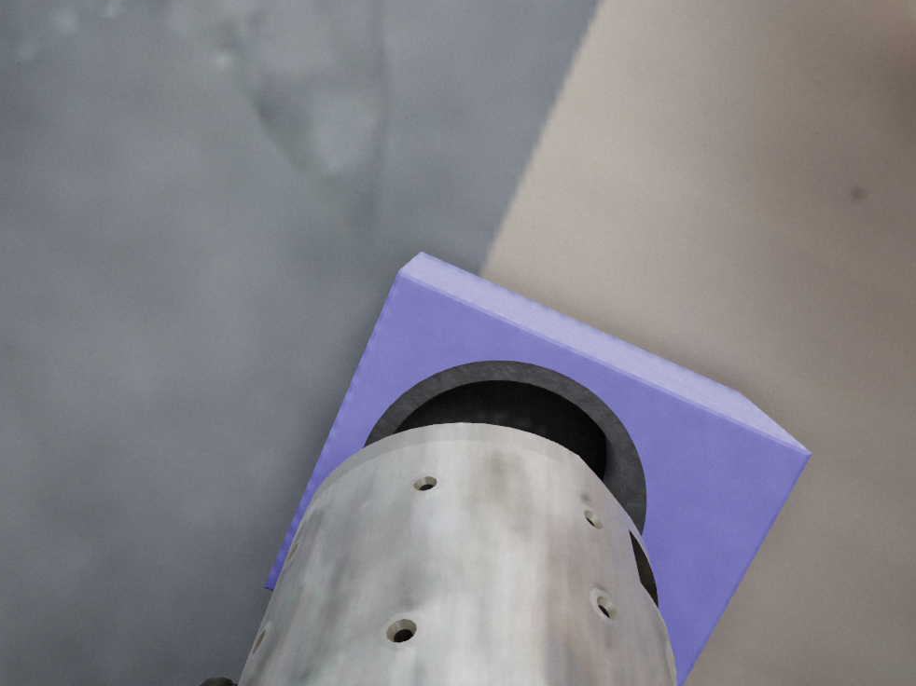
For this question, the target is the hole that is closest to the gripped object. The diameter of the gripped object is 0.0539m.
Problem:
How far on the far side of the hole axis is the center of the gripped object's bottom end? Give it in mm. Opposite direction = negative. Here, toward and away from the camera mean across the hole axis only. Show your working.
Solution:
Leading end at (469, 574), hole at (498, 503)
Gap along the axis ≈ 48.7 mm
Pushed straight in, it lands at (476, 463)
Its miss has a component of 38.7 px towards the camera
Scale that way ≈ 4.4 px/mm
Offset = 38.7 / 4.4 = 8.8 mm
Answer: -8.8
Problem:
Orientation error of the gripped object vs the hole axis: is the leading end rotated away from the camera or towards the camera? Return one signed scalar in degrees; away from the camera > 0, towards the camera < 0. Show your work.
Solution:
If it were straight, the gripped object would be seen about 28° from end-on
It's seen about 42° from end-on
Its tail end leans 42 - 28 = 14° away from the camera, so its leading end points towards the camera
Answer: -14
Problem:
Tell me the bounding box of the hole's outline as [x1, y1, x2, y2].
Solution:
[373, 380, 626, 619]
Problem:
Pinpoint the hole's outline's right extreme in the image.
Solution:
(626, 508)
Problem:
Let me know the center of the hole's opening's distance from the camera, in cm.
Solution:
17.3 cm
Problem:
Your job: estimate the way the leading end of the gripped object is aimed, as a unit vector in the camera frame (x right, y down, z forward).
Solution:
[0.06, -0.41, 0.91]
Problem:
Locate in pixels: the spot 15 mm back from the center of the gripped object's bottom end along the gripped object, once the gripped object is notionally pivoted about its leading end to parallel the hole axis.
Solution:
(465, 629)
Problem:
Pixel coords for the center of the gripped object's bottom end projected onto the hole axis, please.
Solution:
(499, 628)
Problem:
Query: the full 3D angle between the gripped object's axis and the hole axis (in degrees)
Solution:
14°
